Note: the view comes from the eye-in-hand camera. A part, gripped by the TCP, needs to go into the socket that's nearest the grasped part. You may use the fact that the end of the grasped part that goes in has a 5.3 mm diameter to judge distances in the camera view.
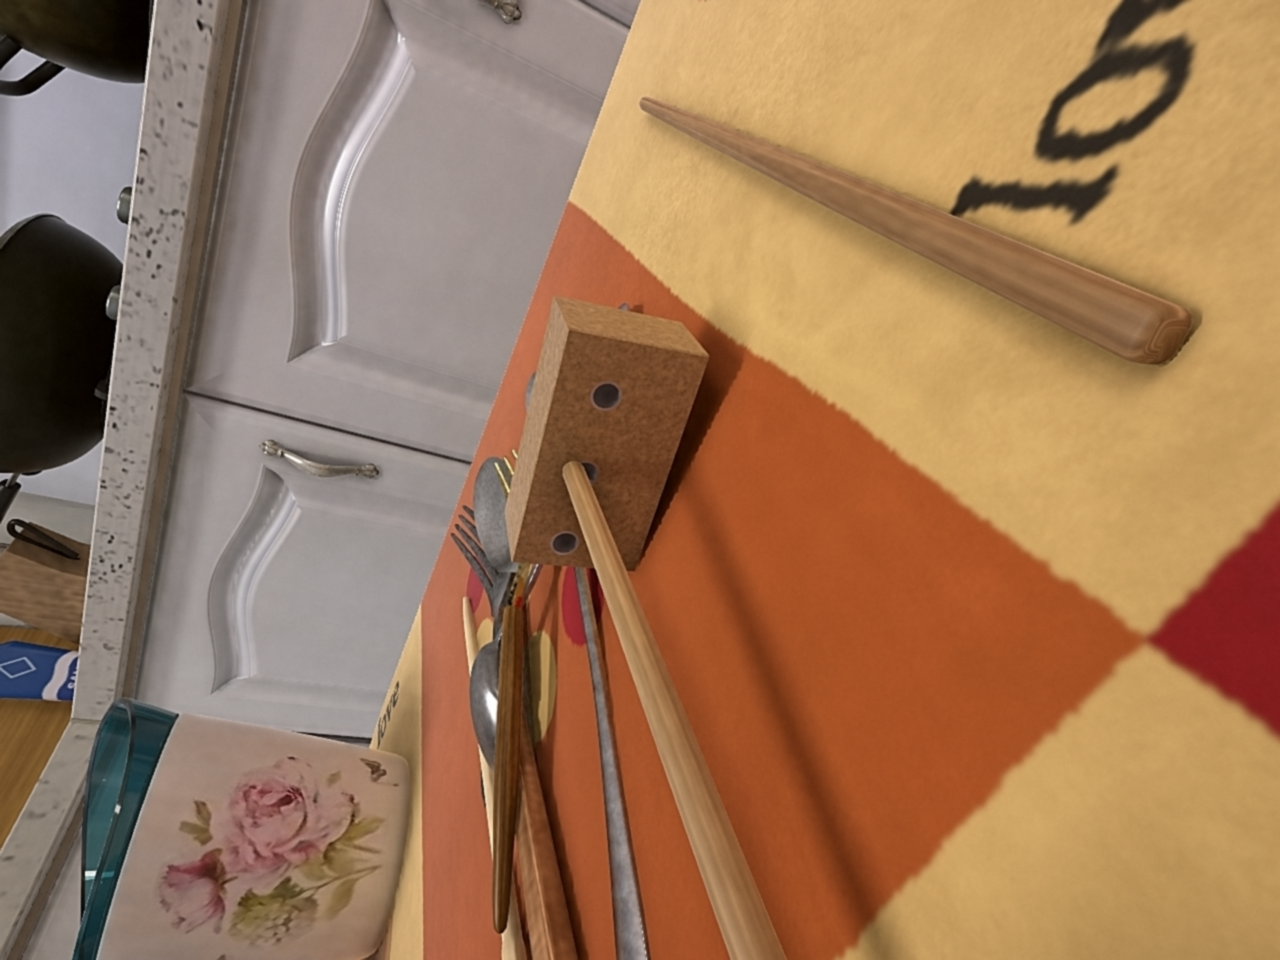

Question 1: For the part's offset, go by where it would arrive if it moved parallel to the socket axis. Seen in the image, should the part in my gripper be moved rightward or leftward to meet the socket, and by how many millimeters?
Rightward, 2 mm
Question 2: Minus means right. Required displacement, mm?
-2 mm
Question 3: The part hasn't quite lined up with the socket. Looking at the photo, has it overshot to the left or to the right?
It has overshot to the left.
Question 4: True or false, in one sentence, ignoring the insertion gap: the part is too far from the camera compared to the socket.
False, it is not too far from the camera.
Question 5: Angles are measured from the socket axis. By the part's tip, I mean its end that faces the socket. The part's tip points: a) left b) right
a
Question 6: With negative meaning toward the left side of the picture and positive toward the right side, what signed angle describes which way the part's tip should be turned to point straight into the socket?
+2.3°
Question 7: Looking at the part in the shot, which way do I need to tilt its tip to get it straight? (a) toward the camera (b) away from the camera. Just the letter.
b
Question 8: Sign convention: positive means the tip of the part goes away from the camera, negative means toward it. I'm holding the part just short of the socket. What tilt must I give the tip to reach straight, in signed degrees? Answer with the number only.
7.2
